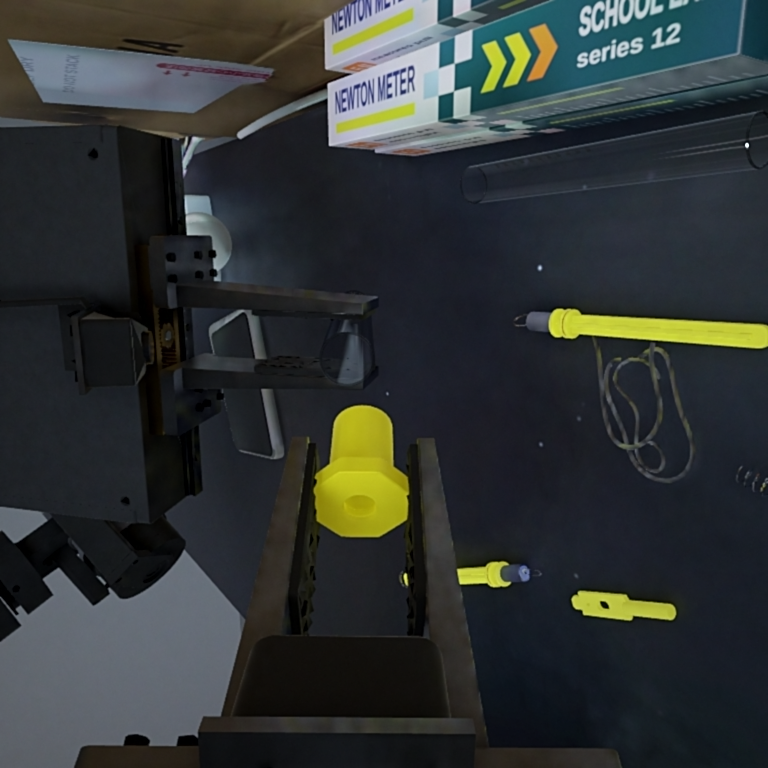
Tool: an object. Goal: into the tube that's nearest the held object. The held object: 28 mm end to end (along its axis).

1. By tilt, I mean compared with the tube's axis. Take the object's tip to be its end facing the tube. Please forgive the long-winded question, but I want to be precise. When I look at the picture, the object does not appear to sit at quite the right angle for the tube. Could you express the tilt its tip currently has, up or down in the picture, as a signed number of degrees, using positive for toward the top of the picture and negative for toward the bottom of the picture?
+24°

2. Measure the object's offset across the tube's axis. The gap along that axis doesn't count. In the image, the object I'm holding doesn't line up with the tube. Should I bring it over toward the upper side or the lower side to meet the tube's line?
upper

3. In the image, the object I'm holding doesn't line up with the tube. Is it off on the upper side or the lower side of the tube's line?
lower

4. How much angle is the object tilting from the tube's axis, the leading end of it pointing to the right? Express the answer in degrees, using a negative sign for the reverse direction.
2

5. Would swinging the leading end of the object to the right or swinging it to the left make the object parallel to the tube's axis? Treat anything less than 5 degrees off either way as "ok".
ok

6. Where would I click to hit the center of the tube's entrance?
[347, 359]

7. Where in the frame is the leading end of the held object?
[363, 427]

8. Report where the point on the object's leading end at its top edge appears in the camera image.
[362, 404]

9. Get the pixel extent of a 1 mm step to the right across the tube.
3.0

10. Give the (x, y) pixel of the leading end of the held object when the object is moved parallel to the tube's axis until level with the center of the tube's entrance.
[363, 388]

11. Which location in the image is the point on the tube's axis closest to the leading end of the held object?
[343, 392]
